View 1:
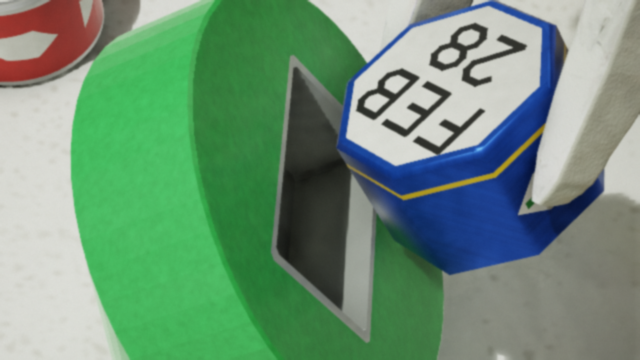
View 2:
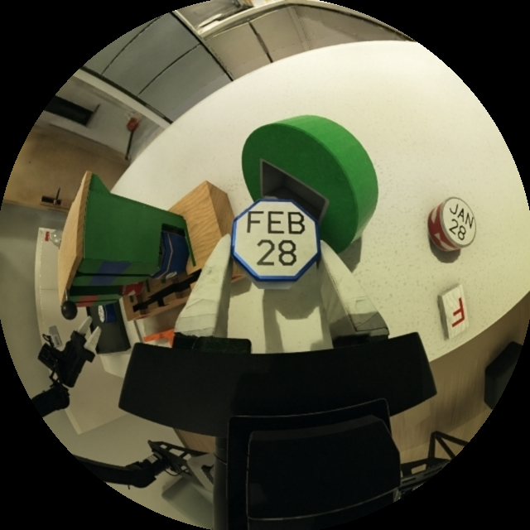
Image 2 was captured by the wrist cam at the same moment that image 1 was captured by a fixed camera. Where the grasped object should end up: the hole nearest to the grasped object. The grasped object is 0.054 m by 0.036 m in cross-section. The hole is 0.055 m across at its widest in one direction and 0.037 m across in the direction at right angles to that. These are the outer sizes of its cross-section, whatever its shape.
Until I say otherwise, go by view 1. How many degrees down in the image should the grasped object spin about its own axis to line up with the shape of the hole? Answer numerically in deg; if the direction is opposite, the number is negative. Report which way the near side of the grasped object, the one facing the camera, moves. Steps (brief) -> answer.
Across its leading end, its midline runs from [339, 111] to [400, 211]
Matched to the hole, that would run from [338, 119] to [400, 204]
So it's rolled about 7° up in the image
=> 7

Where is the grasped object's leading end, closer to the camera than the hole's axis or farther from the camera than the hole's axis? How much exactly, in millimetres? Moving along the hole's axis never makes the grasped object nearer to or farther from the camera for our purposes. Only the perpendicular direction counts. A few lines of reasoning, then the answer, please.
View 1: leading end at [370, 162], hole at [329, 196]
View 2: leading end at [300, 222], hole at [288, 197]
Let g be the gap along the axis, d the offset away from view 1's camera, and s the offset downward in view 1
s ≈ -4.4 mm
In view 1 it looks 12.2 mm out along the axis: 0.88 g + 0.47 d = 12.2
In view 2 it looks 19.8 mm across the axis (down is positive): 0.97 d - 0.25 s = 19.8
Solving: g = 3.6 mm, d = 19.3 mm
=> 19.3 mm farther

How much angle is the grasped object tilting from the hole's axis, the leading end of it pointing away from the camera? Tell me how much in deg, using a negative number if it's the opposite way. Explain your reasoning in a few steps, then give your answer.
Leading end at [370, 162]
30 mm back along its center line: [484, 133]
If it were straight, that would be at [477, 124]
The difference has a component of 4.5 px farther from the camera
At about 1.61 px/mm, that's 4.5 / 1.61 = 2.8 mm
Its back end leans asin(2.8 / 30) = 5° that way, so its leading end points closer to the camera
=> -5

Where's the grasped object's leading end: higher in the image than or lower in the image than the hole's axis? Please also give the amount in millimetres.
4.4 mm higher

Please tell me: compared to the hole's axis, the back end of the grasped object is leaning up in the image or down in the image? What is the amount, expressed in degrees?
5° down
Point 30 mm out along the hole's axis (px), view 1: [439, 158]
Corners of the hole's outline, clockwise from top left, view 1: [293, 63], [376, 149], [366, 333], [275, 251]
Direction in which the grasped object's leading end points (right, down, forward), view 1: [-0.89, 0.23, 0.38]
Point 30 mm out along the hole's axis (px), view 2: [258, 218]
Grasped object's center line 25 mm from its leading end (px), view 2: [276, 244]
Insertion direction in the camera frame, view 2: [0.72, -0.63, 0.30]
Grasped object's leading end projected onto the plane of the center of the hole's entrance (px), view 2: [303, 219]
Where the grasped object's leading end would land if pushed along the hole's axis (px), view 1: [358, 167]
